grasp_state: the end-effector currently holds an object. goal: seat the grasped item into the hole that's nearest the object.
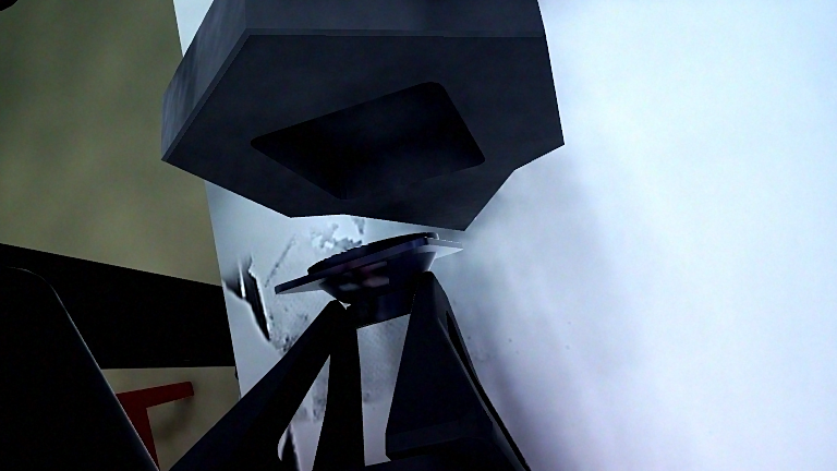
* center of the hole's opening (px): [379, 153]
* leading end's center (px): [372, 250]
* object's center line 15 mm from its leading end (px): [384, 291]
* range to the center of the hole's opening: 14.7 cm
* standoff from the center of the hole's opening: 19.5 mm
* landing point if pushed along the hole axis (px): [367, 198]
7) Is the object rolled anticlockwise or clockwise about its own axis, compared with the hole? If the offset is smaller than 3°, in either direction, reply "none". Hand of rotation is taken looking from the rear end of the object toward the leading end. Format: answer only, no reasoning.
none
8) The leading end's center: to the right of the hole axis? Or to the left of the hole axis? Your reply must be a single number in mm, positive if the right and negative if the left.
-5.6
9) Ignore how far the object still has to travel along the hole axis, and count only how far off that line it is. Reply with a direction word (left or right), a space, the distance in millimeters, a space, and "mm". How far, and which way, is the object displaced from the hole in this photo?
left 5.6 mm
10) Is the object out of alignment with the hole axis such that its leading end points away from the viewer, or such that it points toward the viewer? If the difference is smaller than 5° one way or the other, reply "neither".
toward
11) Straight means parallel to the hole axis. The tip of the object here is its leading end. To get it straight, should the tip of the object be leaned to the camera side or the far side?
Lean it 7.5° to the far side.
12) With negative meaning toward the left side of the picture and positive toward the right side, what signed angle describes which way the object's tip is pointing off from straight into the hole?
-9.1°
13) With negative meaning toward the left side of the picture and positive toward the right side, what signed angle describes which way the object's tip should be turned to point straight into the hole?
+9.1°
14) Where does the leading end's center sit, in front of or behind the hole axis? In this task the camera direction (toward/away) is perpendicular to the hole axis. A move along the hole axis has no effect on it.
behind
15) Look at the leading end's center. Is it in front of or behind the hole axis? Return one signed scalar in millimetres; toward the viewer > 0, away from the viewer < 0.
-35.4
